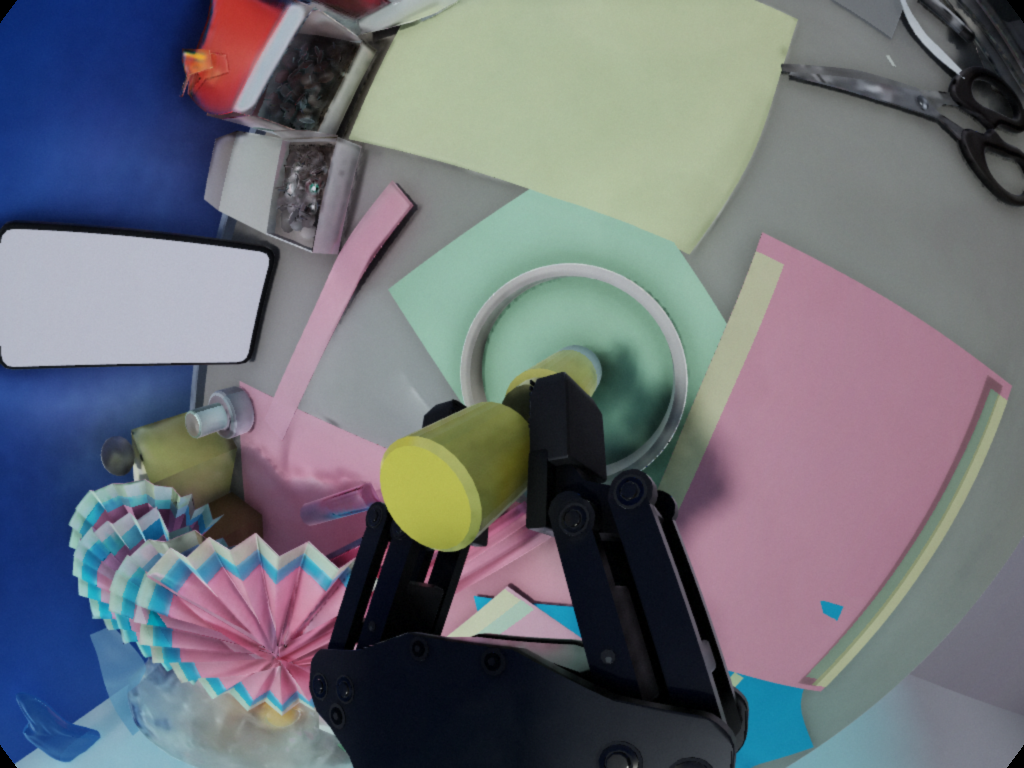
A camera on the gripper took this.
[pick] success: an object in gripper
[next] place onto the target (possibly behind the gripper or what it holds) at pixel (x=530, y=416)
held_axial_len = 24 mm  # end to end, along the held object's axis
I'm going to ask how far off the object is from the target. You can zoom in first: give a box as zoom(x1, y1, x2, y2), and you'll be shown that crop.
zoom(410, 360, 670, 620)
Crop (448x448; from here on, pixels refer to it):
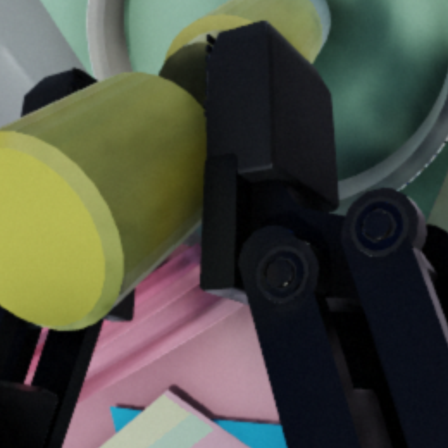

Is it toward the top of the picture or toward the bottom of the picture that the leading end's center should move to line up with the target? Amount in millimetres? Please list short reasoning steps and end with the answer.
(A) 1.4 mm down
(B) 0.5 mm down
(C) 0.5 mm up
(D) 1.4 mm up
Leading end at (145, 156), target at (208, 97)
Gap along the axis ≈ 21.9 mm
Pushed straight on, it lands at (197, 105)
Its miss has a component of 9.1 px toward the bottom of the picture
Scale that way ≈ 6.62 px/mm
Offset = 9.1 / 6.62 = 1.4 mm
Answer: D

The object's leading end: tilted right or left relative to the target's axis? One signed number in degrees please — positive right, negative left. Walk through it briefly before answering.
Leading end at (145, 156)
20 mm back along its center line: (45, 224)
If it were straight, that would be at (72, 227)
The difference has a component of 28.0 px left
At about 9.44 px/mm, that's 28.0 / 9.44 = 3.0 mm
Its back end leans asin(3.0 / 20) = 9° that way, so its leading end points right
Answer: 9

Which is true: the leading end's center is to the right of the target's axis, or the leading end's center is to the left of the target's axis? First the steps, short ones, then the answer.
Leading end at (145, 156), target at (208, 97)
Gap along the axis ≈ 21.9 mm
Pushed straight on, it lands at (197, 105)
Its miss has a component of 10.9 px left
Scale that way ≈ 6.68 px/mm
Offset = 10.9 / 6.68 = 1.6 mm
Answer: Left

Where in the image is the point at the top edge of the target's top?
(209, 41)

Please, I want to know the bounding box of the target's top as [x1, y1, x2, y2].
[155, 42, 262, 149]

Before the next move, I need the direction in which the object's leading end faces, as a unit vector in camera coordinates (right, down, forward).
[0.45, -0.20, 0.87]
